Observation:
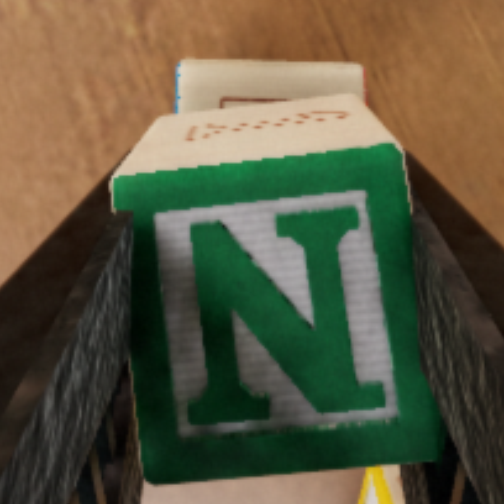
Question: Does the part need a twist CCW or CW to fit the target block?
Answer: It needs an 8.3° twist CW.
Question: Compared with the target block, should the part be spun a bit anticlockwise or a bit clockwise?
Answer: clockwise
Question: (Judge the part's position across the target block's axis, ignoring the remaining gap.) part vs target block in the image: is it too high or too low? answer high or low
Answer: low
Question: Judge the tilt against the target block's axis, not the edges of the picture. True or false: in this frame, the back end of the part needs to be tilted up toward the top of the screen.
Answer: True
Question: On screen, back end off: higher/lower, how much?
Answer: Lower, 6.8°
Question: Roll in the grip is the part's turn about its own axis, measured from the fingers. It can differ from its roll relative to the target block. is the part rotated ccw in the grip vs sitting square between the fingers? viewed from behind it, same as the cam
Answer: yes
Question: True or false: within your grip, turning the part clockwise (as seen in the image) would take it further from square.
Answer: False
